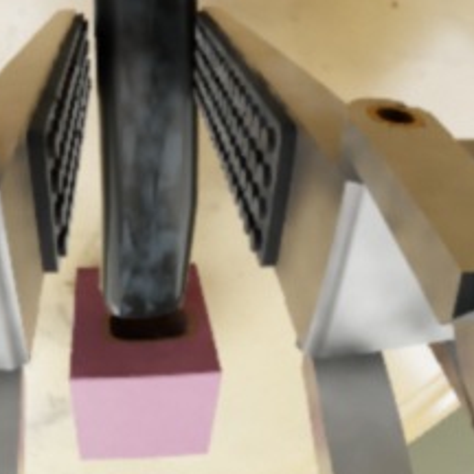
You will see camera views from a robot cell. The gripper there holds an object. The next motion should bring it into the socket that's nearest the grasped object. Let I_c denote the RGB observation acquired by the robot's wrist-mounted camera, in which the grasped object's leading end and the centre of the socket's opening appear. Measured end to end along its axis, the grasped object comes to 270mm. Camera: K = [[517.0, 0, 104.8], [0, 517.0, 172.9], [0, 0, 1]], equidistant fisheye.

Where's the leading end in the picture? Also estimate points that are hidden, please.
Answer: (142, 309)

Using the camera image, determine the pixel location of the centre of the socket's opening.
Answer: (149, 323)

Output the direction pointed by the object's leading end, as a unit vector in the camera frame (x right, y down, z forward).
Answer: [0.04, 0.88, 0.47]

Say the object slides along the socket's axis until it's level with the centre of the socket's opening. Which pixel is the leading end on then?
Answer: (142, 332)

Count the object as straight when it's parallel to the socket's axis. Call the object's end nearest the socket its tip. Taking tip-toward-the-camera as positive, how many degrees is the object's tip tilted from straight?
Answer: -2 degrees

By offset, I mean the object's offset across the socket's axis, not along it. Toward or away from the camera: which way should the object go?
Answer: Away from the camera

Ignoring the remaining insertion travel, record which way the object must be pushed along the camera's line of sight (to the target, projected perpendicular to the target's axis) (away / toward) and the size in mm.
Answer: Away, 4.2 mm

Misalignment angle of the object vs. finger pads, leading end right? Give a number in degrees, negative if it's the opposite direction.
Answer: 0

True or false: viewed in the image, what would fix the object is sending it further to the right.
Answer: True

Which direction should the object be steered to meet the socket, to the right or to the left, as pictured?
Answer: It should be steered to the right.

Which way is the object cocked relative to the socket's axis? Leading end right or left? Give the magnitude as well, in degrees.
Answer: 0 deg
